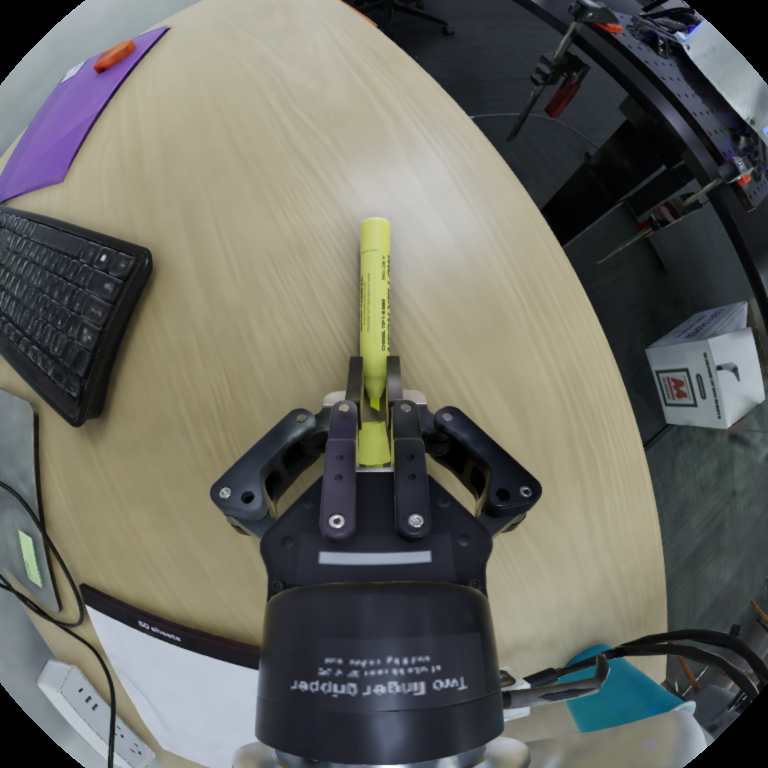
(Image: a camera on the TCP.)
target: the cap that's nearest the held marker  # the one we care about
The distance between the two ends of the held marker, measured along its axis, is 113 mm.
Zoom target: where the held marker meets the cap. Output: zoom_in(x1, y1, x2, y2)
zoom_in(320, 340, 420, 440)
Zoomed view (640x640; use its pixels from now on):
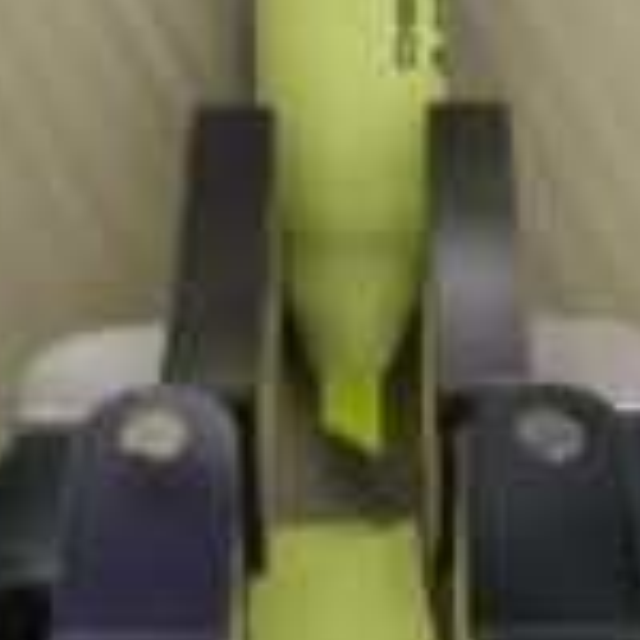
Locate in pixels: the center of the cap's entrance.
(333, 529)
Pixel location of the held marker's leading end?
(361, 451)
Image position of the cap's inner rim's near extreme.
(333, 536)
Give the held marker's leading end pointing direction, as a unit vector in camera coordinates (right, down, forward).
[0.00, 1.00, 0.04]
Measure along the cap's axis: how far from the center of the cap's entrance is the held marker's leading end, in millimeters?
6.7 mm
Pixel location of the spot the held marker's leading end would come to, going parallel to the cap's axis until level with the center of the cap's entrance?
(365, 525)
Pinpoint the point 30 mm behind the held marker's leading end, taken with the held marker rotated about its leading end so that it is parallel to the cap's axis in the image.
(342, 116)
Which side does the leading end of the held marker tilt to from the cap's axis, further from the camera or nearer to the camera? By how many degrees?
Further, 4°
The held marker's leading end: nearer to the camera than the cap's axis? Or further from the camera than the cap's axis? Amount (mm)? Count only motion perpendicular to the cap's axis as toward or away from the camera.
Can't tell exactly from this view: somewhere between 17.0 mm nearer and 10.0 mm further. A closer look or another angle would help.
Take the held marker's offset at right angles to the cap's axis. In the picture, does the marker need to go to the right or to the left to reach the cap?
It needs to go to the left.
